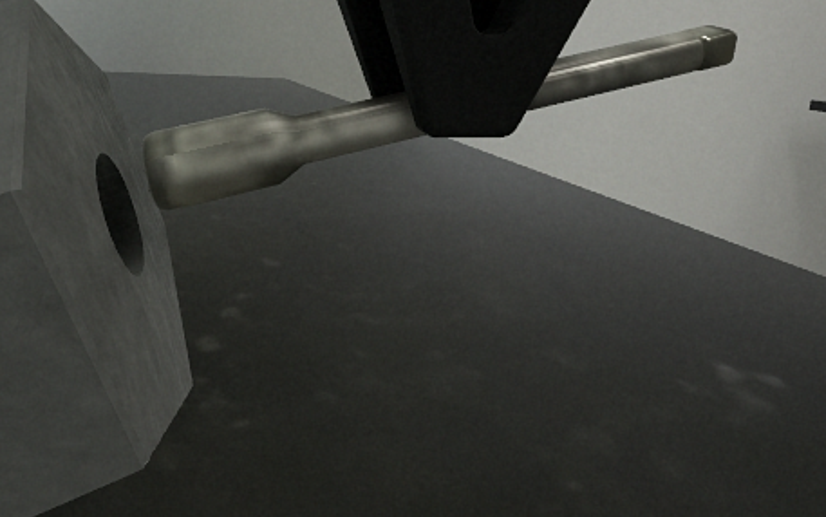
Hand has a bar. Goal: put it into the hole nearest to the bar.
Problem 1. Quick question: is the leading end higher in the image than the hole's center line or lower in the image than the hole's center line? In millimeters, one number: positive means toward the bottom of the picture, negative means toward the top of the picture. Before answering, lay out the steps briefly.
Leading end at (150,173), hole at (121,213)
Gap along the axis ≈ 5.0 mm
Pushed straight in, it lands at (113,185)
Its miss has a component of 28.5 px toward the top of the picture
Scale that way ≈ 7.44 px/mm
Offset = 28.5 / 7.44 = 3.8 mm
Answer: -3.8
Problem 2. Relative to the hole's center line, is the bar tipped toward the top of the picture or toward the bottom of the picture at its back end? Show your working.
Leading end at (150,173)
50 mm back along its center line: (478,98)
If it were straight, that would be at (473,64)
The difference has a component of 34.1 px toward the bottom of the picture
At about 6.48 px/mm, that's 34.1 / 6.48 = 5.3 mm
Its back end leans asin(5.3 / 50) = 6° that way, so its leading end points toward the top of the picture
Answer: Down
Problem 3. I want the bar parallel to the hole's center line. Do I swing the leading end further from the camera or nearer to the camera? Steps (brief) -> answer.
If it were straight, the bar would be seen about 81° from end-on
It's seen about 82° from end-on
Its back end leans 82 - 81 = 1° further from the camera, so its leading end points nearer to the camera
Answer: Further
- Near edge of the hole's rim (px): (105,220)
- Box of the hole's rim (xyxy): [95, 152, 144, 276]
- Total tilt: 6°
